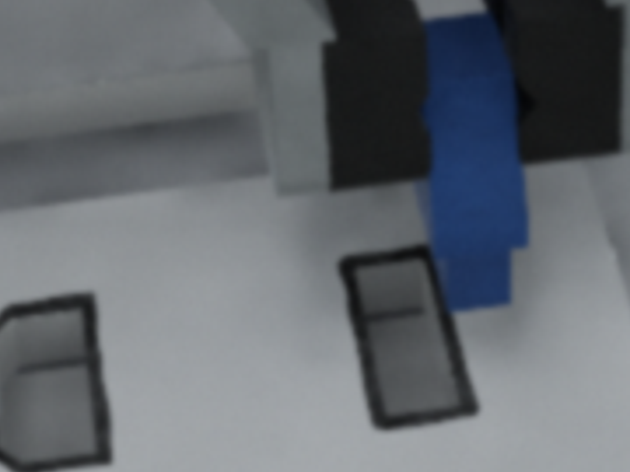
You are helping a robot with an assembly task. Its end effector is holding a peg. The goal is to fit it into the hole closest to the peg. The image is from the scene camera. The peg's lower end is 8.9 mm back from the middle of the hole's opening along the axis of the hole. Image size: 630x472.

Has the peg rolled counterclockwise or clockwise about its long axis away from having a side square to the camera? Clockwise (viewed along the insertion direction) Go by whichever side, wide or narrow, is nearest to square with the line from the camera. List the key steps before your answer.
Across its bottom, its midline runs from (430, 250) to (491, 241)
Square to the camera, that would run from (429, 246) to (492, 245)
So it's rolled about 11° counterclockwise
Answer: counterclockwise
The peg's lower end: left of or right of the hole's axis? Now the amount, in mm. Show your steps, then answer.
Bottom at (460, 245), hole at (405, 334)
Gap along the axis ≈ 8.9 mm
Pushed straight in, it lands at (459, 301)
Its miss has a component of 53.7 px right
Scale that way ≈ 9.86 px/mm
Offset = 53.7 / 9.86 = 5.4 mm
Answer: right, 5.4 mm
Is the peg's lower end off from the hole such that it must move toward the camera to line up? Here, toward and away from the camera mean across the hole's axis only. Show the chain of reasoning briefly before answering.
Bottom at (460, 245), hole at (405, 334)
Gap along the axis ≈ 8.9 mm
Pushed straight in, it lands at (459, 301)
Its miss has a component of 34.2 px away from the camera
Scale that way ≈ 7.86 px/mm
Offset = 34.2 / 7.86 = 4.4 mm
Answer: yes
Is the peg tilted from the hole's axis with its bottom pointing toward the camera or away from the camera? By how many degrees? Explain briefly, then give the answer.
If it were straight, the peg would be seen about 39° from end-on
It's seen about 46° from end-on
Its rear end leans 46 - 39 = 7° away from the camera, so its bottom points toward the camera
Answer: toward, 7°
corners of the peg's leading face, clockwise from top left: (413, 189), (473, 181), (510, 305), (447, 314)
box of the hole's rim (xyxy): [353, 255, 460, 417]
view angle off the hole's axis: 37°
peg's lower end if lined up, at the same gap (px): (405, 279)
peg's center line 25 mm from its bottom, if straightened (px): (465, 72)
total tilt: 7°
